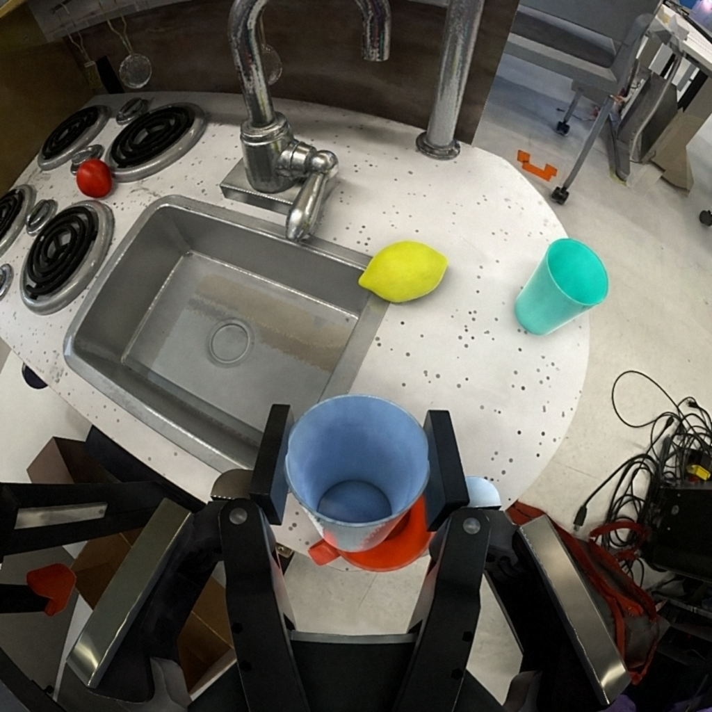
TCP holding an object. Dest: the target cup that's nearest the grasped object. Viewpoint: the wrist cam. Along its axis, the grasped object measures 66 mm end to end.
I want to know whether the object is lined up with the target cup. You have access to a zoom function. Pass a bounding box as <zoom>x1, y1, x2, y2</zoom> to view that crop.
<zoom>230, 380, 490, 640</zoom>
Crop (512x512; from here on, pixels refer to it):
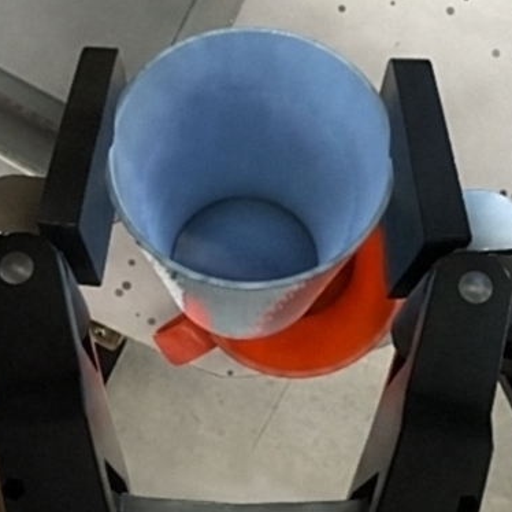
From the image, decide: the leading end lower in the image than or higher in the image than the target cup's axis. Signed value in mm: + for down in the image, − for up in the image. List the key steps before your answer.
Leading end at [244, 265], target cup at [299, 276]
Gap along the axis ≈ 14.1 mm
Pushed straight in, it lands at [244, 257]
Its miss has a component of 19.2 px up in the image
Scale that way ≈ 3.65 px/mm
Offset = 19.2 / 3.65 = 5.3 mm
Final answer: -5.3
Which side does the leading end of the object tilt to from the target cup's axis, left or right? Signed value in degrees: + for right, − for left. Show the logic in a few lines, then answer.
Leading end at [244, 265]
50 mm back along its center line: [248, 182]
If it were straight, that would be at [240, 306]
The difference has a component of 7.6 px right
At about 5.64 px/mm, that's 7.6 / 5.64 = 1.3 mm
Its rear end leans asin(1.3 / 50) = 1° that way, so its leading end points left
Final answer: -1
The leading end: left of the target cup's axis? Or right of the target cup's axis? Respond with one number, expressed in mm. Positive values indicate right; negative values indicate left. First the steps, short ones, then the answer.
Leading end at [244, 265], target cup at [299, 276]
Gap along the axis ≈ 14.1 mm
Pushed straight in, it lands at [244, 257]
Its miss has a component of 54.8 px left
Scale that way ≈ 3.8 px/mm
Offset = 54.8 / 3.8 = 14.4 mm
Final answer: -14.4
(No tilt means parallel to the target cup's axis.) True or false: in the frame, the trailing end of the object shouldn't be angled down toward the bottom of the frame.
False
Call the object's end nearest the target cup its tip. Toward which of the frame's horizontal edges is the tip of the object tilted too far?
Toward the bottom edge
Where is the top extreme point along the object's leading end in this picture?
[243, 195]
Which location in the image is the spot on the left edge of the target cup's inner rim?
[196, 276]
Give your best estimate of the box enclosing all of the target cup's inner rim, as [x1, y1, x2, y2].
[197, 177, 400, 371]
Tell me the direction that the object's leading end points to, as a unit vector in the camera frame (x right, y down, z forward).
[-0.02, 0.68, 0.73]
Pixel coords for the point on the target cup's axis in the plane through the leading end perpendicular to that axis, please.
[303, 285]
